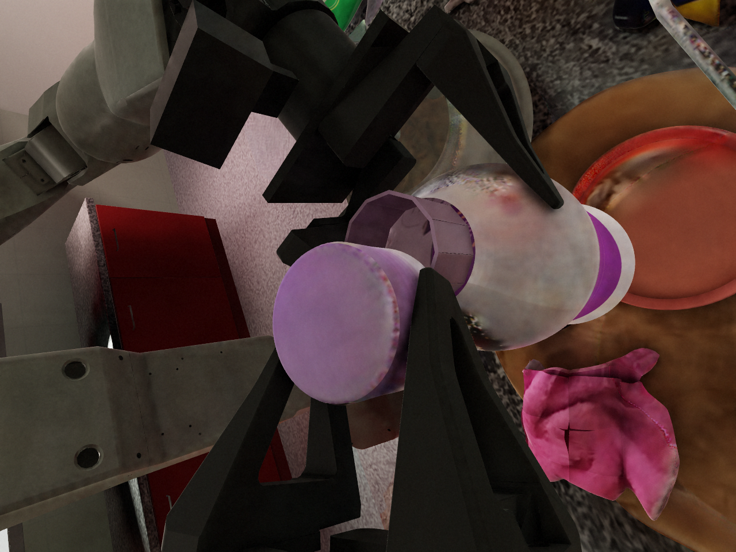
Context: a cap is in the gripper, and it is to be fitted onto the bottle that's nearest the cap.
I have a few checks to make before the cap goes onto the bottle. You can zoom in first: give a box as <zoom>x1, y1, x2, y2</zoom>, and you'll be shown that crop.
<zoom>170, 162, 560, 552</zoom>
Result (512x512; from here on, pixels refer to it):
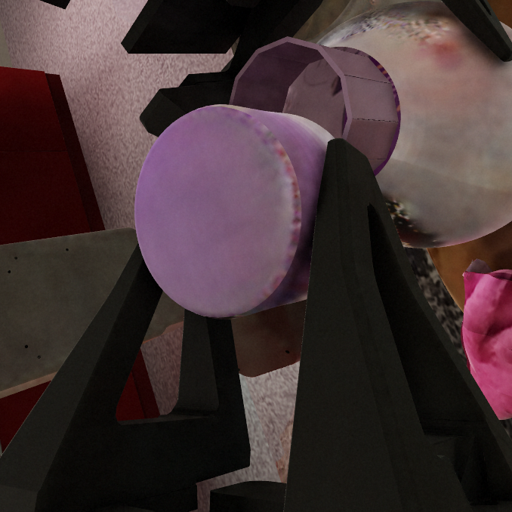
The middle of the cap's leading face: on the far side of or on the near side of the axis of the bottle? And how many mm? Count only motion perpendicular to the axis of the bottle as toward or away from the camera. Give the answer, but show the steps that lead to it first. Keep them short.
Leading end at (274, 206), bottle at (283, 116)
Gap along the axis ≈ 6.2 mm
Pushed straight on, it lands at (288, 204)
Its miss has a component of 1.6 px to the near side
Scale that way ≈ 2.93 px/mm
Offset = 1.6 / 2.93 = 0.5 mm
Answer: near side, 0.5 mm
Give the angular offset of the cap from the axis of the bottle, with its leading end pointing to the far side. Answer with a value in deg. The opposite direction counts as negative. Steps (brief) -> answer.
If it were straight, the cap would be seen about 39° from end-on
It's seen about 31° from end-on
Its back end leans 39 - 31 = 8° to the near side, so its leading end points to the far side
Answer: +8
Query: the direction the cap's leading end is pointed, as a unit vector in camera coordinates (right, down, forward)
[0.54, 0.06, 0.84]
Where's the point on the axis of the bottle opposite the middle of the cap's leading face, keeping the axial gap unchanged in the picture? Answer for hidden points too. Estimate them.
(269, 115)
